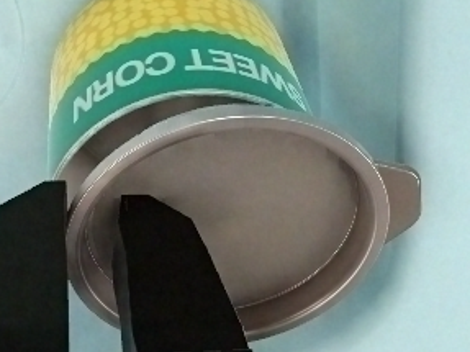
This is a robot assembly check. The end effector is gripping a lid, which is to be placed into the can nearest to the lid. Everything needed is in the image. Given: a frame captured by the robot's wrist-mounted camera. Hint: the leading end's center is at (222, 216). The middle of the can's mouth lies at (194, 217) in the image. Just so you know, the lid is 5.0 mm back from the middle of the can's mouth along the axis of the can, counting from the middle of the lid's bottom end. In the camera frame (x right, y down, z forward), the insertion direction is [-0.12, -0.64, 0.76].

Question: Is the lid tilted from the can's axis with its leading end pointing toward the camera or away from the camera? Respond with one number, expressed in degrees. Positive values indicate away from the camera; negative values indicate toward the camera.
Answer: -4
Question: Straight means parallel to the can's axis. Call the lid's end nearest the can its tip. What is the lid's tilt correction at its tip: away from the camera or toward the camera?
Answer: The tip needs 4° away from the camera.
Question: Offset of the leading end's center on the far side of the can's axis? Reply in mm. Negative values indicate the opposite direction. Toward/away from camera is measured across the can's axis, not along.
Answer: -3.2
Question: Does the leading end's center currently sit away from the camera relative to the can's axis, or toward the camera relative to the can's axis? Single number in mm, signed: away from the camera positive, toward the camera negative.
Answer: -3.2
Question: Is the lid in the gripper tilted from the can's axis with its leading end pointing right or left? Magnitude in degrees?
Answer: 0°
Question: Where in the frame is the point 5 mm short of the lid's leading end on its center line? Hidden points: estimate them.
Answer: (226, 234)
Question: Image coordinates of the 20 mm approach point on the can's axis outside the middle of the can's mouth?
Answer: (207, 286)
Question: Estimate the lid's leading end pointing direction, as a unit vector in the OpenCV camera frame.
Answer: [-0.13, -0.69, 0.71]
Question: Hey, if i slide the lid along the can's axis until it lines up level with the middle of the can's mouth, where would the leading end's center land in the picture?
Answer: (218, 200)
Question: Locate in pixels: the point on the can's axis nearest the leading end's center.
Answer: (197, 233)
